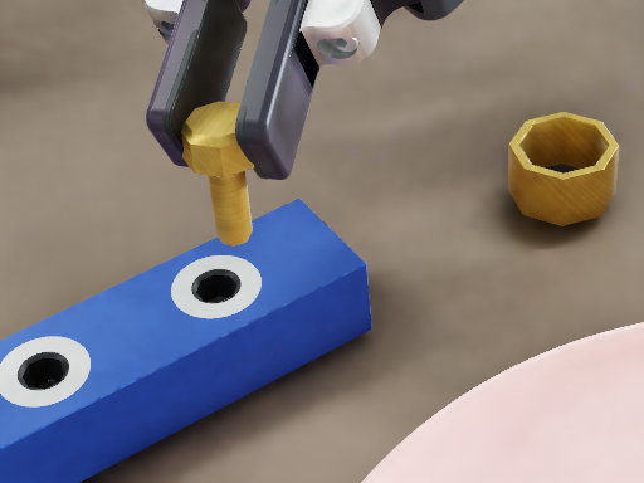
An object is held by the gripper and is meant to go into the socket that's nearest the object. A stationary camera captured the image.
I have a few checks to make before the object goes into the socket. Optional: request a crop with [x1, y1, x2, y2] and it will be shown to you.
[140, 120, 440, 420]
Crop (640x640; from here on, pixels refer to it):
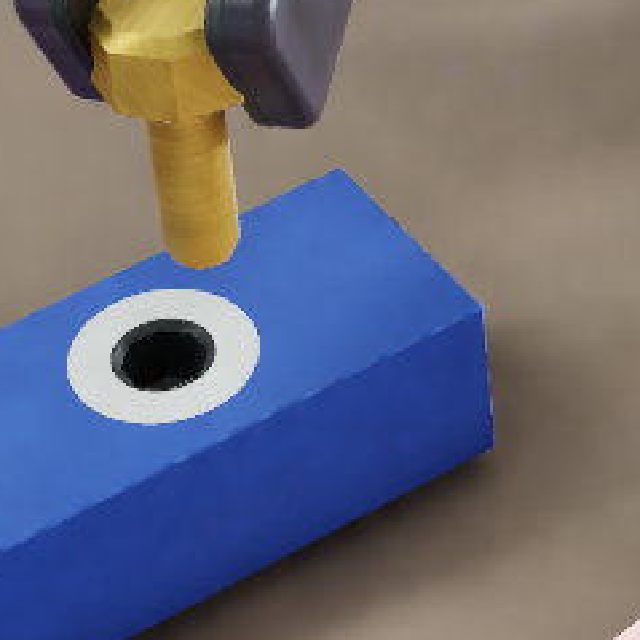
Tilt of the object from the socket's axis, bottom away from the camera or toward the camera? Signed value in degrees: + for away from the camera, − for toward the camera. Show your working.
Bottom at (203, 252)
20 mm back along its center line: (181, 91)
If it were straight, that would be at (178, 102)
The difference has a component of 10.5 px away from the camera
At about 6.29 px/mm, that's 10.5 / 6.29 = 1.7 mm
Its upper end leans asin(1.7 / 20) = 5° that way, so its bottom points toward the camera
Answer: -5
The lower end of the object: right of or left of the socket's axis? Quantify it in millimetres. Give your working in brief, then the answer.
Bottom at (203, 252), socket at (163, 355)
Gap along the axis ≈ 19.4 mm
Pushed straight in, it lands at (226, 387)
Its miss has a component of 56.2 px right
Scale that way ≈ 9.3 px/mm
Offset = 56.2 / 9.3 = 6.0 mm
Answer: right, 6.0 mm
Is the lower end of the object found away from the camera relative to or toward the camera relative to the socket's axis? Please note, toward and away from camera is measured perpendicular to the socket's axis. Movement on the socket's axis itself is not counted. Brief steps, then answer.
Bottom at (203, 252), socket at (163, 355)
Gap along the axis ≈ 19.4 mm
Pushed straight in, it lands at (226, 387)
Its miss has a component of 42.3 px toward the camera
Scale that way ≈ 6.37 px/mm
Offset = 42.3 / 6.37 = 6.6 mm
Answer: toward
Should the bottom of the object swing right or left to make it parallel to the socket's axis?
right
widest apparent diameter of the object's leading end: 73 px
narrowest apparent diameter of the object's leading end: 43 px
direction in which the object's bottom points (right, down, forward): [0.07, 0.80, 0.60]
